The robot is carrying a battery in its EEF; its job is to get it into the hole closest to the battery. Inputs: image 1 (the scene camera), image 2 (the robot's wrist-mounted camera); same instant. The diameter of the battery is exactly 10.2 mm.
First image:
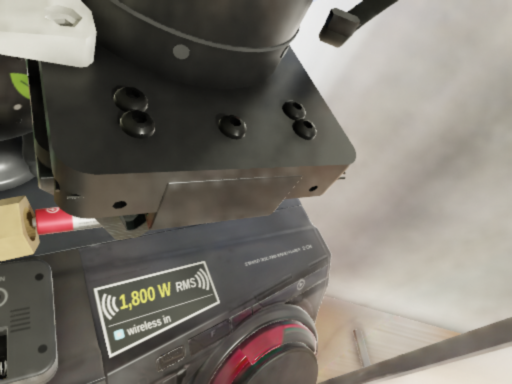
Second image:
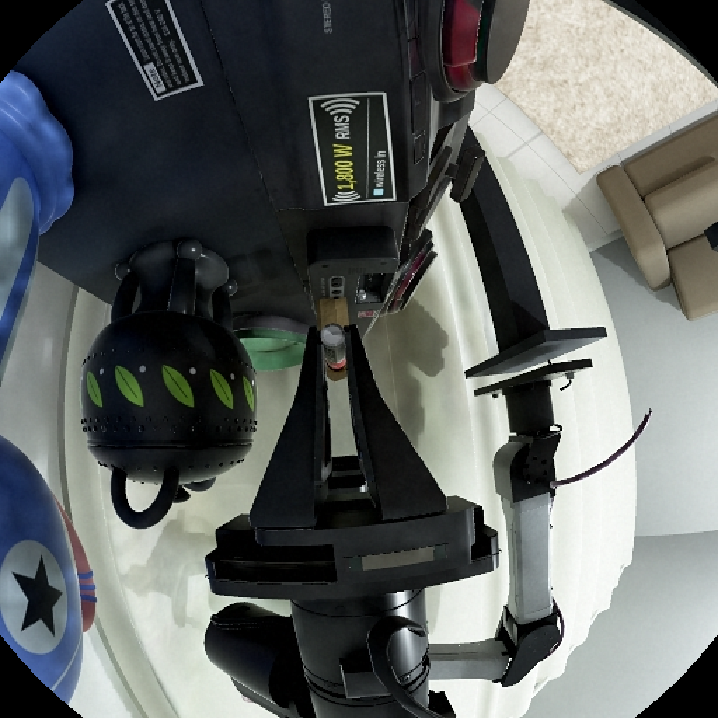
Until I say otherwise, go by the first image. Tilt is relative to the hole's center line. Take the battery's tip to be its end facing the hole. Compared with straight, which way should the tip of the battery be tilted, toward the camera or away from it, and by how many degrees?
Away from the camera, 12°

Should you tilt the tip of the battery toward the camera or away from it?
away

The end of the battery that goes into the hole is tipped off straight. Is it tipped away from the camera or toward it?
toward

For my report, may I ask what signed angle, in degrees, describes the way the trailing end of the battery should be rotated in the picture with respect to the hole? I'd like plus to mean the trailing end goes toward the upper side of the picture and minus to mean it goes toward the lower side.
+6°
